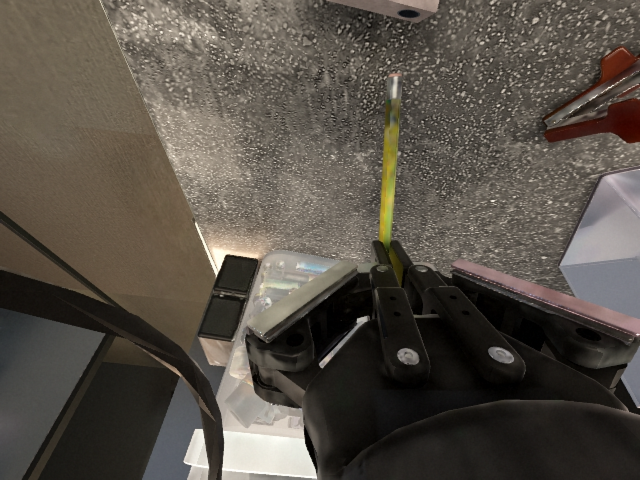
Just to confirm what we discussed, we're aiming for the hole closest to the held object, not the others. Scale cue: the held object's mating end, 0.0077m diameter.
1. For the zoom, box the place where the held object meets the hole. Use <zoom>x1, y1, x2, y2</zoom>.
<zoom>290, 0, 500, 210</zoom>
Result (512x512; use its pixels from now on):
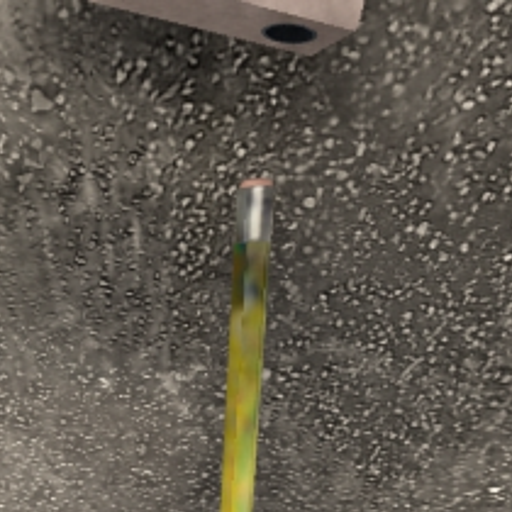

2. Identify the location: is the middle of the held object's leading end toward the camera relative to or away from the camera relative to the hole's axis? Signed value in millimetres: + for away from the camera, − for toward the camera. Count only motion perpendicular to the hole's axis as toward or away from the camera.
4.4

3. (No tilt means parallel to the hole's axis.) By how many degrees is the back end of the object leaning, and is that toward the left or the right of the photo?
10.3°, toward the right.

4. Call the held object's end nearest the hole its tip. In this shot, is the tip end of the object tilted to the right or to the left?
It's tilted to the left.
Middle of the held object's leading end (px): [254, 180]
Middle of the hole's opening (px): [289, 33]
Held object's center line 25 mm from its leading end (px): [246, 312]
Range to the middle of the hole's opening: 16.2 cm
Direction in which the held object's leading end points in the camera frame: [-0.04, -0.92, -0.38]
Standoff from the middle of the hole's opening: 22.7 mm
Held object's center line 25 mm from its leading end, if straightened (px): [225, 311]
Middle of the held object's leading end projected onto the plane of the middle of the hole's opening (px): [285, 42]
